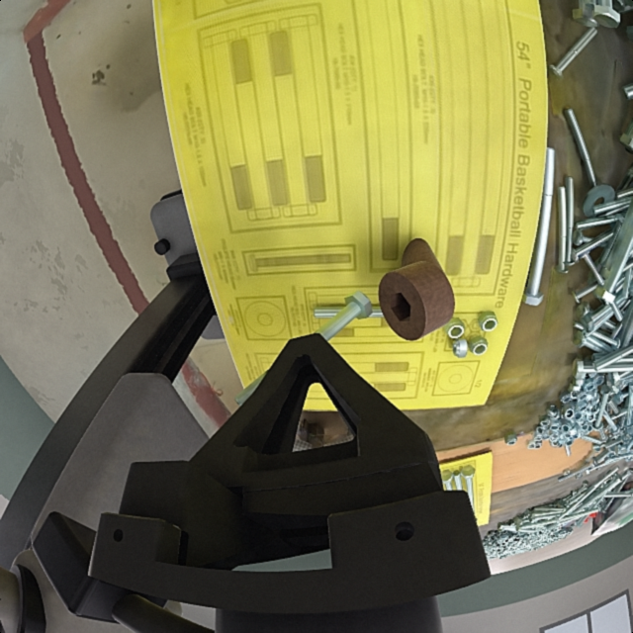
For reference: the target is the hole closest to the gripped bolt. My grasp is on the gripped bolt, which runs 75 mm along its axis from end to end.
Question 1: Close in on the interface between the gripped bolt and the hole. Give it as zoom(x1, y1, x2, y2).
zoom(280, 220, 430, 370)
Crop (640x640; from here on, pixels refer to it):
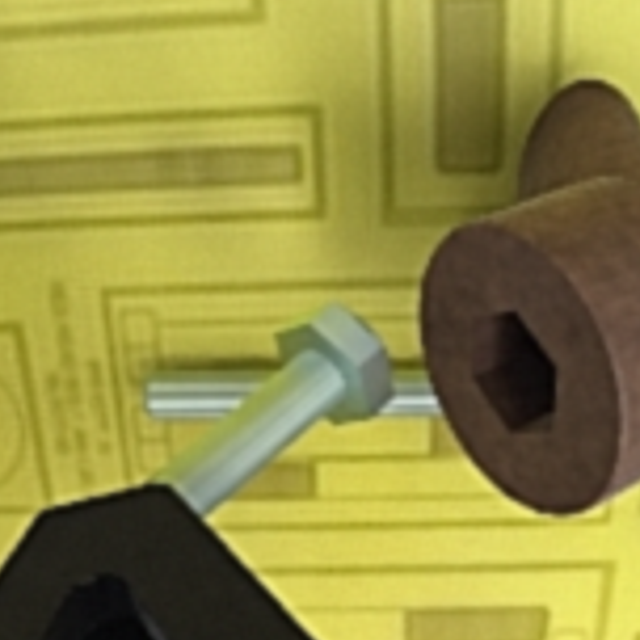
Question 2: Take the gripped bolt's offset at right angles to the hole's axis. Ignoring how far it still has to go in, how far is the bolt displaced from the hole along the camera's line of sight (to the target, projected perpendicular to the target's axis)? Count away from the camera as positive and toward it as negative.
+9.2 mm
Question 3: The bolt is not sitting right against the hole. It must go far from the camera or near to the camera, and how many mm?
Near to the camera, by 9.2 mm.
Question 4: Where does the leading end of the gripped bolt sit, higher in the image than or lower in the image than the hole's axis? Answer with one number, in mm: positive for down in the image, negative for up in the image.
-9.4
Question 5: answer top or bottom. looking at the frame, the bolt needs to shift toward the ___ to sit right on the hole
bottom
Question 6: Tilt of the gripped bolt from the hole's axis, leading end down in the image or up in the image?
up
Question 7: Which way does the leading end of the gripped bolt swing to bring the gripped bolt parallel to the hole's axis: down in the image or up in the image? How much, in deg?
down, 16 degrees
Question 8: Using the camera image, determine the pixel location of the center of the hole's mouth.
(512, 373)
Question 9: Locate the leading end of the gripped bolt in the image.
(352, 350)
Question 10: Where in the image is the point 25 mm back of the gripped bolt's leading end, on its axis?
(199, 479)
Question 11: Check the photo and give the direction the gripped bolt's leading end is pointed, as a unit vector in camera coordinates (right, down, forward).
[0.71, -0.57, 0.40]
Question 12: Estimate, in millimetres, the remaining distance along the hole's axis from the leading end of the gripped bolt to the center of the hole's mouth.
13.1 mm
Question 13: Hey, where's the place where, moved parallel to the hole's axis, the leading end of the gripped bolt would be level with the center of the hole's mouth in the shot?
(440, 315)
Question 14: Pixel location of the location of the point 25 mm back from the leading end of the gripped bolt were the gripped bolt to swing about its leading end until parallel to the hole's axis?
(161, 424)
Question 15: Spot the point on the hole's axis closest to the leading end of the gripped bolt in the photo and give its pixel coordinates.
(422, 412)
